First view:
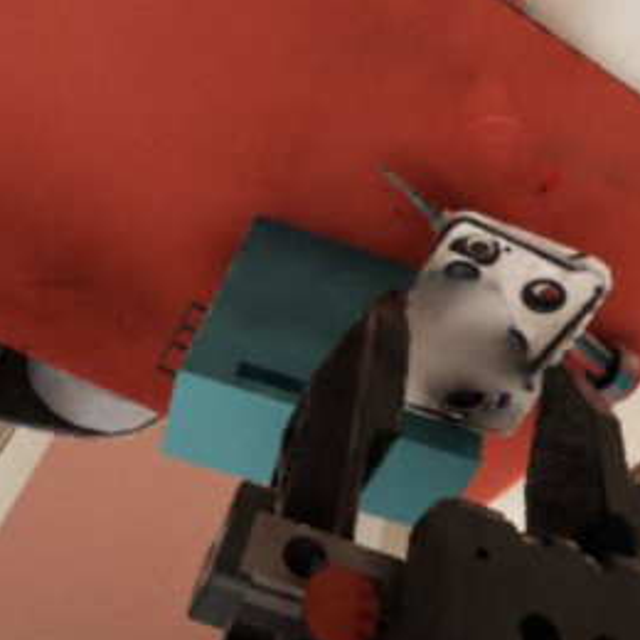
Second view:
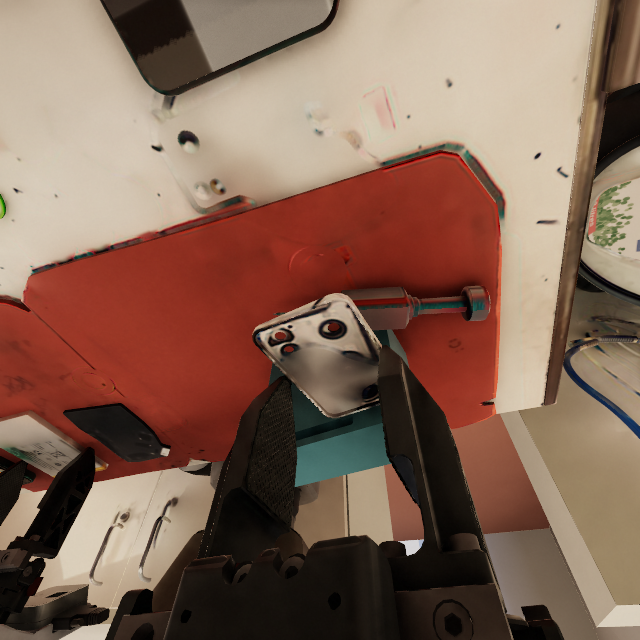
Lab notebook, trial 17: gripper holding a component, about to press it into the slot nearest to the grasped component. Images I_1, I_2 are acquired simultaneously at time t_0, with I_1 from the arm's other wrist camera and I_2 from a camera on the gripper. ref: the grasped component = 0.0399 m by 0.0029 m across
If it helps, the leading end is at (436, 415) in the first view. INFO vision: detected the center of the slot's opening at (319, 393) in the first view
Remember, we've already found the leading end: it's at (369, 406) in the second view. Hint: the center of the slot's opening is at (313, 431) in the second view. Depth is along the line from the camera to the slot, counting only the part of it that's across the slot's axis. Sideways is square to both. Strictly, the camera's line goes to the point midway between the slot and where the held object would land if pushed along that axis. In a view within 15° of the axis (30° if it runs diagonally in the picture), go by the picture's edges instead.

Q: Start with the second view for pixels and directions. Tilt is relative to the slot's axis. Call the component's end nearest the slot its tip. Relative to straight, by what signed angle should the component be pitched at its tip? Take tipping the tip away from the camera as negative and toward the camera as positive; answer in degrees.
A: +1.5°
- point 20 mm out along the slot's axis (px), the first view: (340, 339)
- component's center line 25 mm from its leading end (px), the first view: (472, 354)
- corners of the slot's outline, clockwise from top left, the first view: (240, 360), (400, 410), (397, 425), (234, 374)
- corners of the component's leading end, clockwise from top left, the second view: (333, 414), (406, 390), (408, 396), (334, 420)
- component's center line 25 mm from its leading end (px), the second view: (343, 374)
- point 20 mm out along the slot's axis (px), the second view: (289, 408)
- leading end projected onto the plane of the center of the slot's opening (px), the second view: (370, 408)
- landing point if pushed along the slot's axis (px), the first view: (434, 419)

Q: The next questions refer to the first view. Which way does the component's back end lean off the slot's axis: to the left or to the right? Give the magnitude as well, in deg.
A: 0.7 deg right

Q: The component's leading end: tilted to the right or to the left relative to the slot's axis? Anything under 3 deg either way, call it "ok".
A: ok
